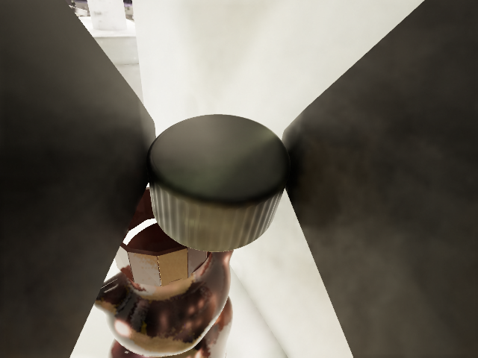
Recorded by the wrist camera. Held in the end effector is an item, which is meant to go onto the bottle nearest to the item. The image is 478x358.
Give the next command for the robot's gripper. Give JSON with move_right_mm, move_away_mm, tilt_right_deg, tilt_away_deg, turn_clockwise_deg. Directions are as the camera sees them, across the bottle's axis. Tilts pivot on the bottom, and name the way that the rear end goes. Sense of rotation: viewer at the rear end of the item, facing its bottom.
{"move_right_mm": -17.7, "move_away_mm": 4.2, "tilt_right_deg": 1, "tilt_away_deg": 11, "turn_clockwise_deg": 0}
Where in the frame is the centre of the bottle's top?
(161, 214)
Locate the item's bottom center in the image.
(216, 197)
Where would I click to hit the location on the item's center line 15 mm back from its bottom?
(219, 162)
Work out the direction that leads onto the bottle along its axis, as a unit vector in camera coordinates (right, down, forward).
[-0.09, 0.80, 0.59]
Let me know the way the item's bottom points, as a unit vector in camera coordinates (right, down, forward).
[-0.11, 0.67, 0.73]
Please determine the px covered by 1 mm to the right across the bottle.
3.1
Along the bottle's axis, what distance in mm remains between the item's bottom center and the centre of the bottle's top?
10.7 mm
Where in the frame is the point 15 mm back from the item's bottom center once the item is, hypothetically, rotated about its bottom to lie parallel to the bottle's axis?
(218, 156)
